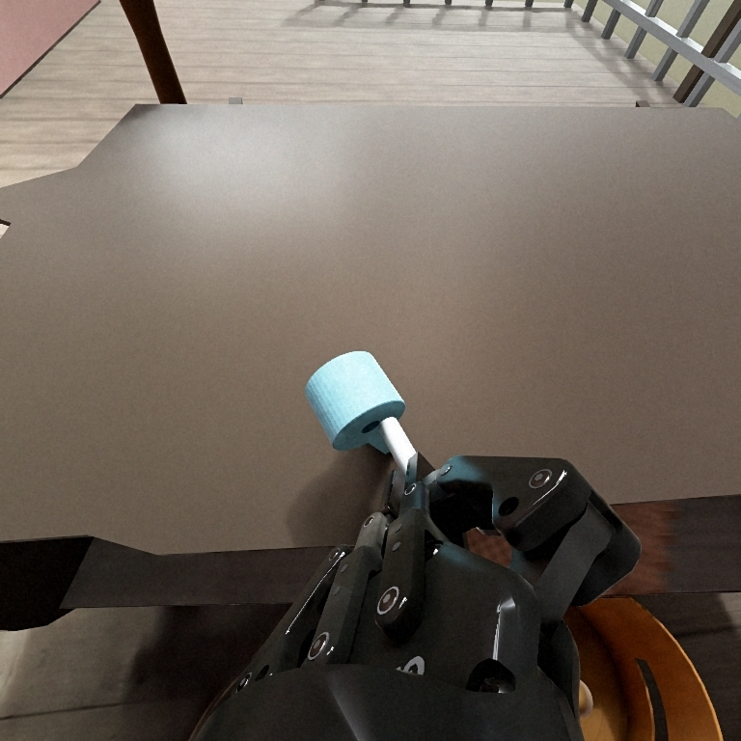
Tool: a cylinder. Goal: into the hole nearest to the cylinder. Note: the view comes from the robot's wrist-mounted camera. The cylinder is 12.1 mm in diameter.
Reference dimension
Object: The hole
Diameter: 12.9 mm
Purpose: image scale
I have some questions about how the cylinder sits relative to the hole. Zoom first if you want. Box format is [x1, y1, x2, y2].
[350, 390, 450, 490]
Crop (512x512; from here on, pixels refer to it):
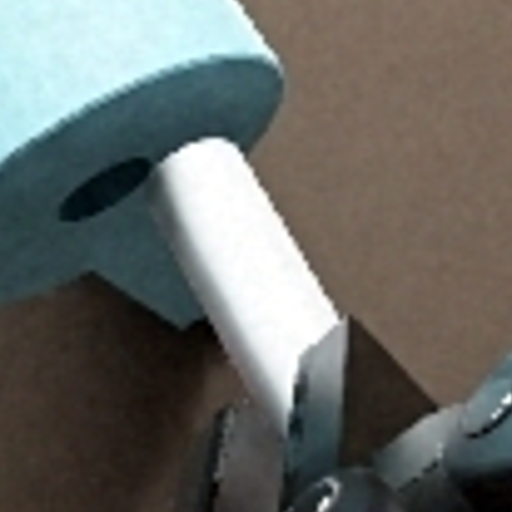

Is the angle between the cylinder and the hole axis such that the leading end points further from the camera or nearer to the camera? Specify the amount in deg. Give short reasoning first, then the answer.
If it were straight, the cylinder would be seen about 72° from end-on
It's seen about 60° from end-on
Its rear end leans 72 - 60 = 12° nearer to the camera, so its leading end points further from the camera
Answer: 12 degrees further

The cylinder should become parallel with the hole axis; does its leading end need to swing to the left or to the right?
left

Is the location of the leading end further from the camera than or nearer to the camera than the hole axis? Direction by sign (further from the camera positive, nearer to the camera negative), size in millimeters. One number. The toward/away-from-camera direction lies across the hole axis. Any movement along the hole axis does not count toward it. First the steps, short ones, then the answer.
Leading end at [190, 172], hole at [105, 190]
Gap along the axis ≈ 6.4 mm
Pushed straight in, it lands at [161, 128]
Its miss has a component of 22.2 px nearer to the camera
Scale that way ≈ 2.83 px/mm
Offset = 22.2 / 2.83 = 7.8 mm
Answer: -7.8
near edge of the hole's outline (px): [94, 175]
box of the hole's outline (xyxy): [58, 157, 151, 222]
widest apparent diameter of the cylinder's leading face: 106 px
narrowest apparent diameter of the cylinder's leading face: 52 px
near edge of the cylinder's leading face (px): [177, 149]
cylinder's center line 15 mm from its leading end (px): [249, 277]
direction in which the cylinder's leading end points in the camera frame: [-0.40, -0.68, 0.62]
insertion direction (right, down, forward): [-0.50, -0.74, 0.45]
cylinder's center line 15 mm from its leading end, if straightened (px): [260, 281]
